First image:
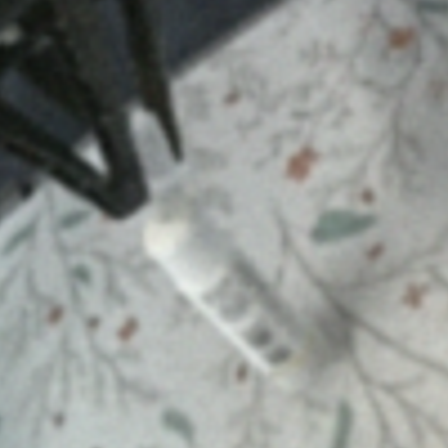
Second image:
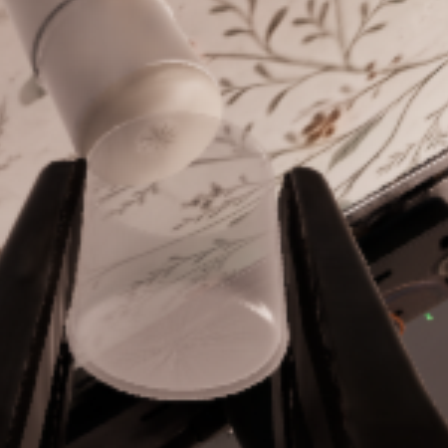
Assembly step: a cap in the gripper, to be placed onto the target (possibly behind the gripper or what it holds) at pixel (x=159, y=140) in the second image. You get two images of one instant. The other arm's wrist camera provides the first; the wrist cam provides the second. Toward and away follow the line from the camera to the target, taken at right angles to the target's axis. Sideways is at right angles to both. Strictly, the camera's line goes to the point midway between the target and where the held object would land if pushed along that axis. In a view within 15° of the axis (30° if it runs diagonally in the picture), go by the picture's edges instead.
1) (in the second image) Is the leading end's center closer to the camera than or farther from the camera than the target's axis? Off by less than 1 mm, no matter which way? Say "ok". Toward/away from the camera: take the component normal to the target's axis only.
ok
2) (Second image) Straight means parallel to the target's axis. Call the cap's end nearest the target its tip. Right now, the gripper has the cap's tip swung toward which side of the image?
Right
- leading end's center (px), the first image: [152, 202]
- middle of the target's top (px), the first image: [165, 217]
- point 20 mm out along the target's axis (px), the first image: [132, 179]
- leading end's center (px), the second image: [178, 179]
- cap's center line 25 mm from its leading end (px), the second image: [176, 345]
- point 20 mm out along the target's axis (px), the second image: [219, 245]
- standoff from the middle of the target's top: 7.7 mm
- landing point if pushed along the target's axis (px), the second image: [157, 142]
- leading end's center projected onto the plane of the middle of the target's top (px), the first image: [165, 217]
